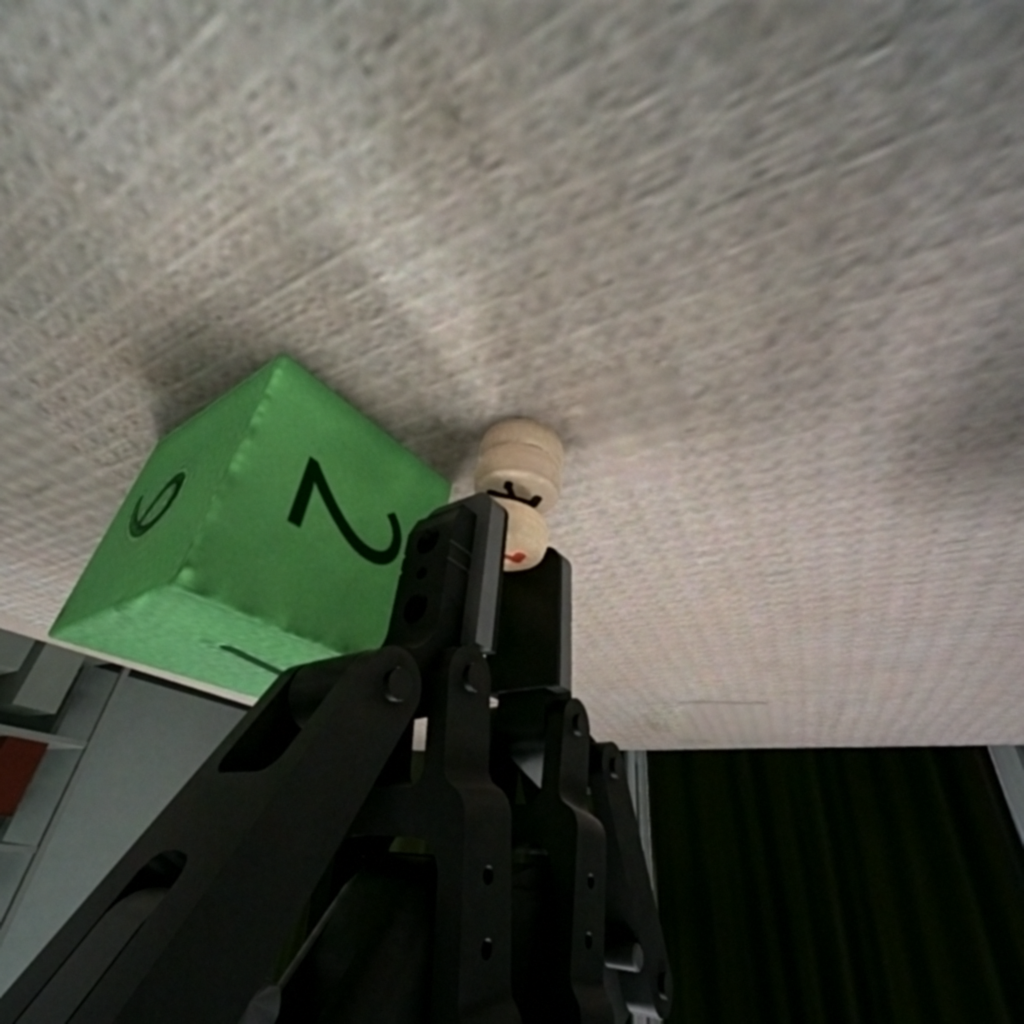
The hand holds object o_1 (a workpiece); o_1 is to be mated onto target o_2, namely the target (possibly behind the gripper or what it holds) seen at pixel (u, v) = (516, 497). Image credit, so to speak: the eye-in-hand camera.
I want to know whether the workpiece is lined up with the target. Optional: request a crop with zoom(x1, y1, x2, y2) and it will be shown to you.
zoom(430, 420, 600, 590)
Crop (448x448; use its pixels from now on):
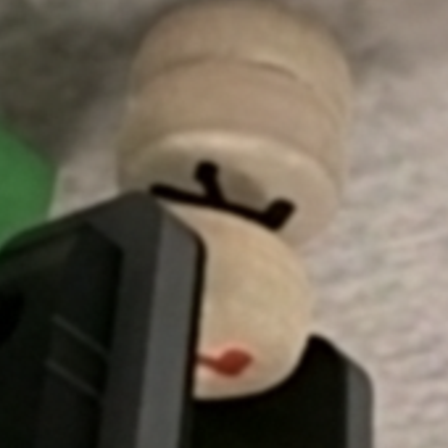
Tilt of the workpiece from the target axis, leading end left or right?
Right
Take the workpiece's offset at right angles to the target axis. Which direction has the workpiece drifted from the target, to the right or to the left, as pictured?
It has drifted to the left.
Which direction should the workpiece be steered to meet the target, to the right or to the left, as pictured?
It should be steered to the right.
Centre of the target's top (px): (226, 204)
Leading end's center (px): (193, 262)
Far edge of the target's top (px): (219, 263)
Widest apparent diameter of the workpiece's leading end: 232 px
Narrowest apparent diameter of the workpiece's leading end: 114 px
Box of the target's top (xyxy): [116, 136, 338, 264]
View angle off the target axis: 56 degrees
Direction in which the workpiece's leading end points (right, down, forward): [0.13, -0.85, 0.50]
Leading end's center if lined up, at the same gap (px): (221, 264)
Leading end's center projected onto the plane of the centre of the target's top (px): (200, 201)
